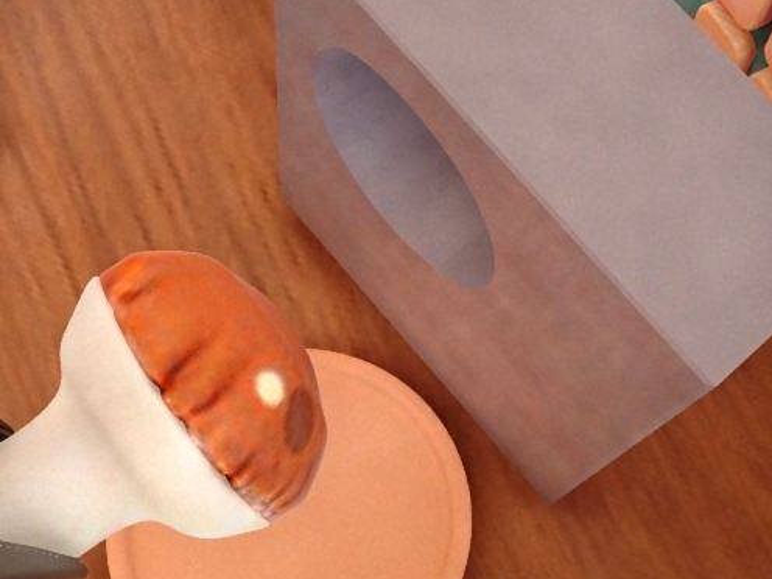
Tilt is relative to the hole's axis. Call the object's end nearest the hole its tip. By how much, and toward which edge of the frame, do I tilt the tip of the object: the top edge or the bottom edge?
3.7° toward the top edge

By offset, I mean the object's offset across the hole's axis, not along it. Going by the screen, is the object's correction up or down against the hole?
The correction is up on the screen.

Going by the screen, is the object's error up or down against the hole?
The error is down on the screen.

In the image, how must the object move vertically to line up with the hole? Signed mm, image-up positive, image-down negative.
+10.8 mm

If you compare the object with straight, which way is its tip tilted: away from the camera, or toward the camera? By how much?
Toward the camera, 3.1 degrees

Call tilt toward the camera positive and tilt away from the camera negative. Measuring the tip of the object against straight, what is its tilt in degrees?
+3.1°
